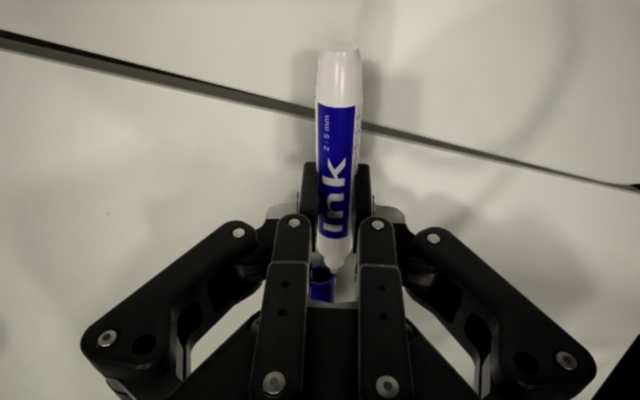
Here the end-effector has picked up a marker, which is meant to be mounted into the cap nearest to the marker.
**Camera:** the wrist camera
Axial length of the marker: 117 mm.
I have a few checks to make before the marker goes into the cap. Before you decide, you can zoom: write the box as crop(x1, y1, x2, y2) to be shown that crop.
crop(260, 200, 410, 350)
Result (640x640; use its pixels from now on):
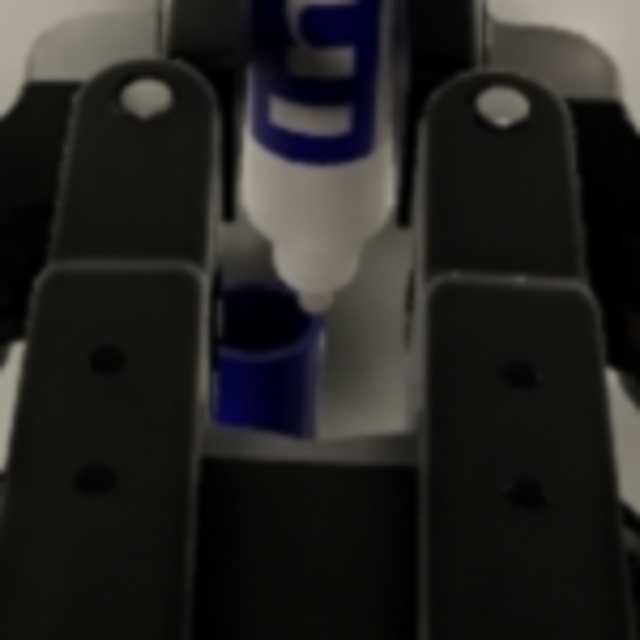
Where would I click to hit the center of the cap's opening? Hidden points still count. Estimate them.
(254, 319)
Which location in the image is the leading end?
(314, 301)
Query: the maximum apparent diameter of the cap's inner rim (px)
112 px
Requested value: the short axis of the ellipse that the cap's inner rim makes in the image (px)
65 px
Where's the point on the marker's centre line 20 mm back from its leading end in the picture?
(318, 189)
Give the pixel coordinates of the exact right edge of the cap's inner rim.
(311, 321)
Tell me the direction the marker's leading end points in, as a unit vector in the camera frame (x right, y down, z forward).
[0.00, 0.78, 0.63]
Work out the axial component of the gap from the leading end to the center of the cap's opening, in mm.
7.5 mm
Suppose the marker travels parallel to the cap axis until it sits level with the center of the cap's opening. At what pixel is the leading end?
(312, 350)
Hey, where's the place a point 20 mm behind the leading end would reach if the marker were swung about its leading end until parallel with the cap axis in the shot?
(319, 162)
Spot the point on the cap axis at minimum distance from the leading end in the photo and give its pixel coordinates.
(255, 270)
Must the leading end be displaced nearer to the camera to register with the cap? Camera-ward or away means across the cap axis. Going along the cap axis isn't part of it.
No
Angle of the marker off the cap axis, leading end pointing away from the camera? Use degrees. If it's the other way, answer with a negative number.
16
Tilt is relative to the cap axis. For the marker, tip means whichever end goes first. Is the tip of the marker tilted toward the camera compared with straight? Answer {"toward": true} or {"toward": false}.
{"toward": false}
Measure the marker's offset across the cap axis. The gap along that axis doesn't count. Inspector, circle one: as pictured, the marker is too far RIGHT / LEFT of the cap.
Right
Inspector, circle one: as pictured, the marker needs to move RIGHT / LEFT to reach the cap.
Left
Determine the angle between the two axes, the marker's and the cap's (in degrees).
16 degrees
